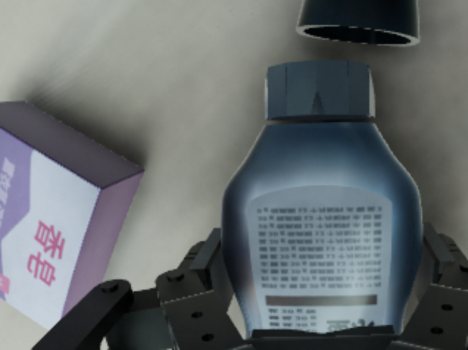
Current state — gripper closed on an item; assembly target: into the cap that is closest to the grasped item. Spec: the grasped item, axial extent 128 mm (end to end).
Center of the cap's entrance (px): (357, 36)
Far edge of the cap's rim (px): (354, 42)
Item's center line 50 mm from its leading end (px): (321, 221)
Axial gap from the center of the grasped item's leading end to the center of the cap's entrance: 12.2 mm
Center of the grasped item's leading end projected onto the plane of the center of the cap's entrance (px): (321, 32)
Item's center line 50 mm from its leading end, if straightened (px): (306, 217)
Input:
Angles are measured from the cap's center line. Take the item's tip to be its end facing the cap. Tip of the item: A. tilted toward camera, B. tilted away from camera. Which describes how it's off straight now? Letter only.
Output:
B
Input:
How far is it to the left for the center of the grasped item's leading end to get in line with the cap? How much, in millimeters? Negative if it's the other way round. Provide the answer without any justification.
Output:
-11.4
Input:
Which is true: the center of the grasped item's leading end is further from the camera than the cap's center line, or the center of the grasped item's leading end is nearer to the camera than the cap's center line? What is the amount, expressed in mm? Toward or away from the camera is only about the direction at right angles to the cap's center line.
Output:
Hard to tell from this view: somewhere between 3.0 mm nearer and 11.0 mm further. I'd look again from closer, or from another side.
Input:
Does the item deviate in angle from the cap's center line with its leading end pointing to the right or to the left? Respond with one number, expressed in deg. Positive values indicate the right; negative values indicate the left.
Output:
-6
